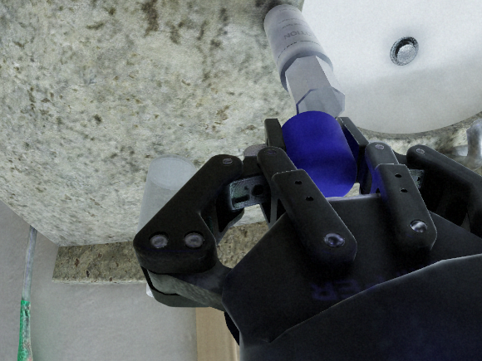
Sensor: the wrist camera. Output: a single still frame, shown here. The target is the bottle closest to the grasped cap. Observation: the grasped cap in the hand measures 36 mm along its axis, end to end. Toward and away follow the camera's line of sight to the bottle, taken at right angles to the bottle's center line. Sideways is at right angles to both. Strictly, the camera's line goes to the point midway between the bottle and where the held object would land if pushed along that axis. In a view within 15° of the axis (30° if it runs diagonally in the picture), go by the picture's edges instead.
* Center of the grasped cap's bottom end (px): (309,139)
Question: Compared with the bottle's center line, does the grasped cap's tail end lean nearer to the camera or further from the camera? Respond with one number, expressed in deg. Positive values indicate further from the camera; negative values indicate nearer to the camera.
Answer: -11
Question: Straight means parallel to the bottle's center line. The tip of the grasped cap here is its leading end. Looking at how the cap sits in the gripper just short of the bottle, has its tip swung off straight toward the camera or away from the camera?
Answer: Its tip has swung 11° away from the camera.
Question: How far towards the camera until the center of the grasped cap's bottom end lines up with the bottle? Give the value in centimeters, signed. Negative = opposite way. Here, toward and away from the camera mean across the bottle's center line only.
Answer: 0.54
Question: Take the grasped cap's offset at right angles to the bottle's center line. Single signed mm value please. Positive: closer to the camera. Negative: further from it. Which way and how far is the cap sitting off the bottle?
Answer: -5.4
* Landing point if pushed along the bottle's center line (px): (303,121)
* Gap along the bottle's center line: 1.45 cm
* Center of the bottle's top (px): (321,107)
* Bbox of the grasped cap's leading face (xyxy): [276, 110, 341, 165]
